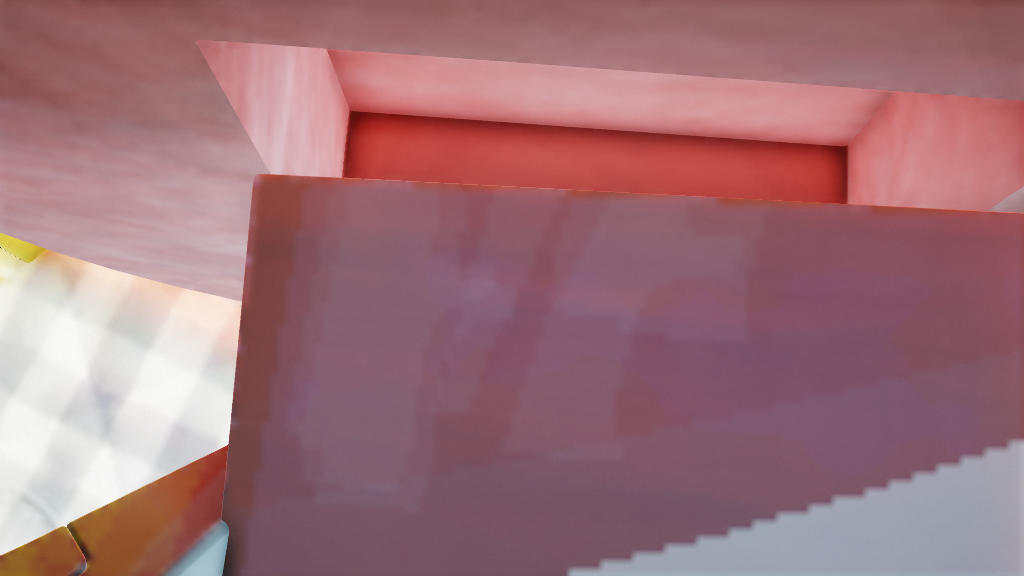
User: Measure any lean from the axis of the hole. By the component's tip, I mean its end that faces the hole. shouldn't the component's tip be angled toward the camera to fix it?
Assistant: no
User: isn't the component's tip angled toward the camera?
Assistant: yes
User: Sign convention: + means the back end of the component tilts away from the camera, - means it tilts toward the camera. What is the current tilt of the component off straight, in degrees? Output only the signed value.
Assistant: +3
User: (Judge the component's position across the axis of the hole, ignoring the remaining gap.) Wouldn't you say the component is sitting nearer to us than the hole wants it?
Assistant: No
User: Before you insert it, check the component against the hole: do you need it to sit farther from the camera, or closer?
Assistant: Closer
